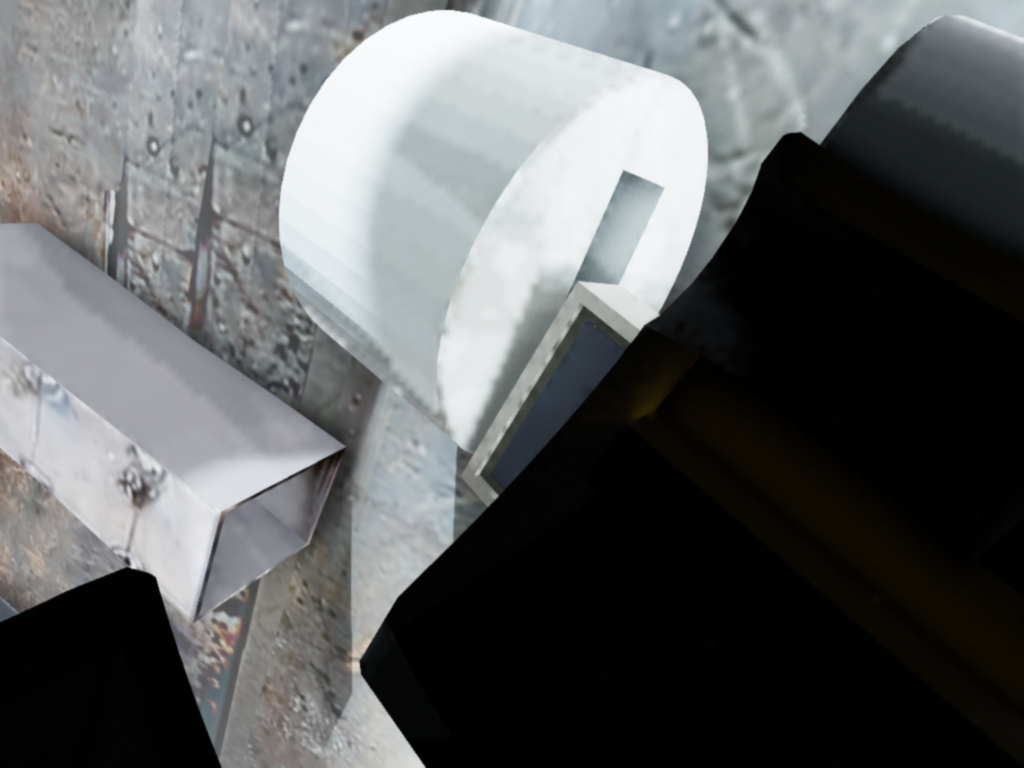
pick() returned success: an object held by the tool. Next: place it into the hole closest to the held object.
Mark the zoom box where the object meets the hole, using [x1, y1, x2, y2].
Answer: [230, 50, 860, 680]
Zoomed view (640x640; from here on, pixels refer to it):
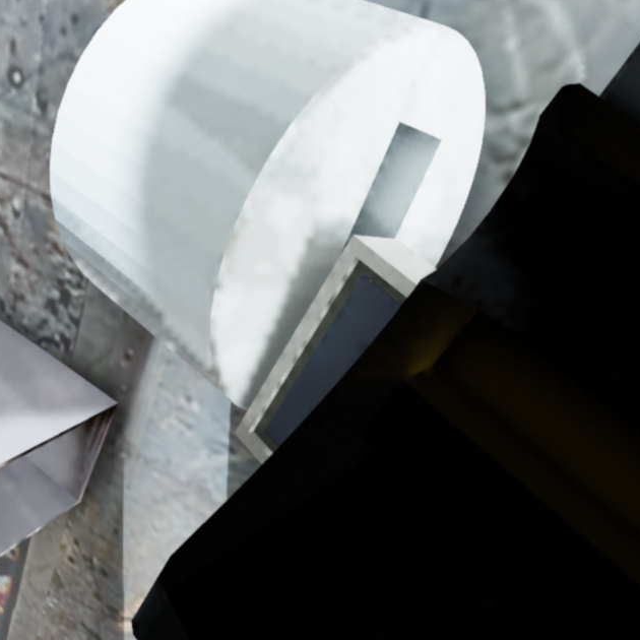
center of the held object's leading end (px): (312, 339)
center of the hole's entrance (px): (367, 249)
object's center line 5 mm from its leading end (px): (333, 358)
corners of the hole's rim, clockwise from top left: (399, 121), (441, 139), (344, 344), (296, 355)
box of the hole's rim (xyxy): [296, 121, 441, 355]
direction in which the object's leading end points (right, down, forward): [-0.65, -0.63, 0.42]
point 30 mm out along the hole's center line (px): (519, 335)
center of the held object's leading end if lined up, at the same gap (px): (388, 260)
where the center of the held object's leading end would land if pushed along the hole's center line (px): (292, 325)

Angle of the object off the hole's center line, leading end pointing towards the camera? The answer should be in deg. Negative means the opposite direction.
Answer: 2

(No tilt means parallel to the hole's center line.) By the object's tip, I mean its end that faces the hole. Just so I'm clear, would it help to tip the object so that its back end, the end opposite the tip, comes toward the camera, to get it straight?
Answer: Yes

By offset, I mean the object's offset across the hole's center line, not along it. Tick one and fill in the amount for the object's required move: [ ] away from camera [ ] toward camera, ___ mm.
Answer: Away from camera, 8 mm

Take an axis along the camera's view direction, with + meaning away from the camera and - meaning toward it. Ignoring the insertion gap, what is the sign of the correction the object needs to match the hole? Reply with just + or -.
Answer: +

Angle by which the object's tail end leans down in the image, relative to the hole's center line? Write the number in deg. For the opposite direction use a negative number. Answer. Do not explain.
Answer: 7

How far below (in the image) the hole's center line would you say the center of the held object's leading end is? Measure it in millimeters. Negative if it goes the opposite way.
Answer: 18

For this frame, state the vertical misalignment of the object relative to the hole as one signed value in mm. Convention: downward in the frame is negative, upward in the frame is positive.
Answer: -18 mm
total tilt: 8°
